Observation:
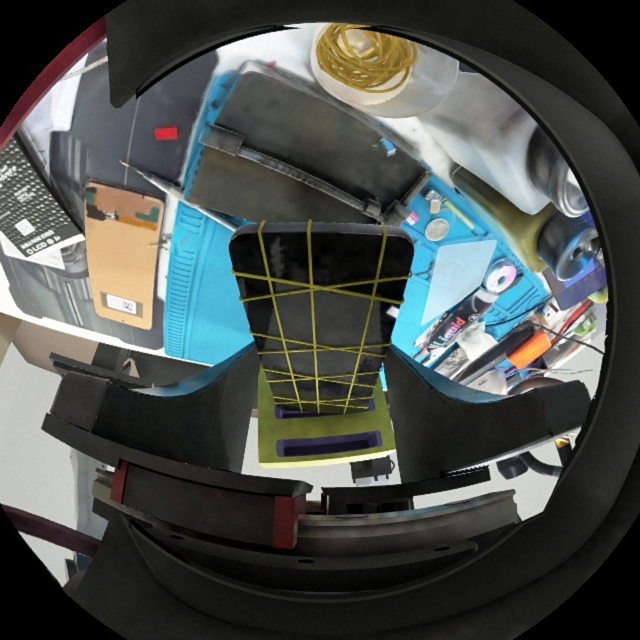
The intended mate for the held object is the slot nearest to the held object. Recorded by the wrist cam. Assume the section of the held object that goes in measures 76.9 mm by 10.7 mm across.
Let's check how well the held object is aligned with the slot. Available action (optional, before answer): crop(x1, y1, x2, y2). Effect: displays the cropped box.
crop(210, 140, 540, 470)
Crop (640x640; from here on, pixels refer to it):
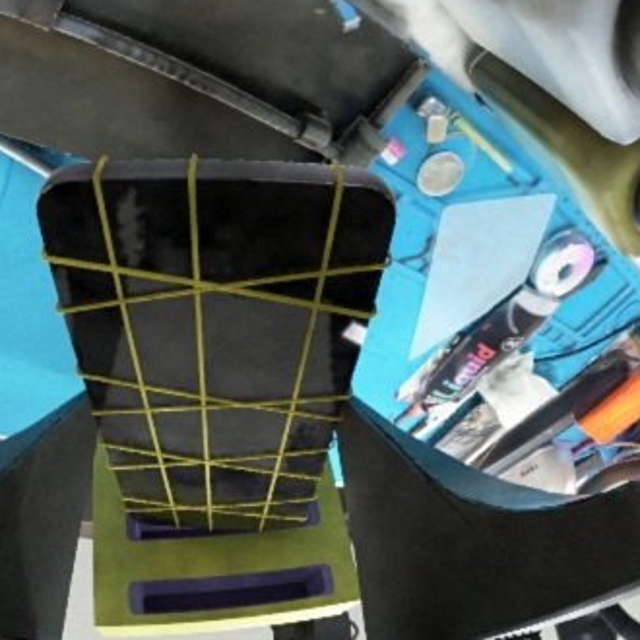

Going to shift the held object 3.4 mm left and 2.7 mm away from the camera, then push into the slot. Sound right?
No. That move goes the wrong way. Tilt the held object's tail end 5 deg right and 2 deg towards the camera, pivoting on its leading end. Twist it 9 deg counterclockwise, as seen from its tail end. Shift the held object 3.4 mm right and 2.7 mm away from the camera. Then push it straight in.

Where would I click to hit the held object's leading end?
[216, 521]

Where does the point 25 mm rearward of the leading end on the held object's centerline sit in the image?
[216, 497]

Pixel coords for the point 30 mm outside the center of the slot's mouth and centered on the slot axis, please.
[231, 494]

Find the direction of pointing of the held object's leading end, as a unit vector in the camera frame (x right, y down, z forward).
[0.01, 0.68, 0.73]

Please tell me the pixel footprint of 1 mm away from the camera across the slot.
2.0

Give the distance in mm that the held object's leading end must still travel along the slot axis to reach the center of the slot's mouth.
Hard to tell from this far: roughly 0 to 8 mm. A closer look would settle it.

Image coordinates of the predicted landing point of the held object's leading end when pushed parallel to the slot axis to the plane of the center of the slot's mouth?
[216, 523]

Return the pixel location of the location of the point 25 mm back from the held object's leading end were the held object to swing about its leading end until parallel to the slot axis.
[221, 500]
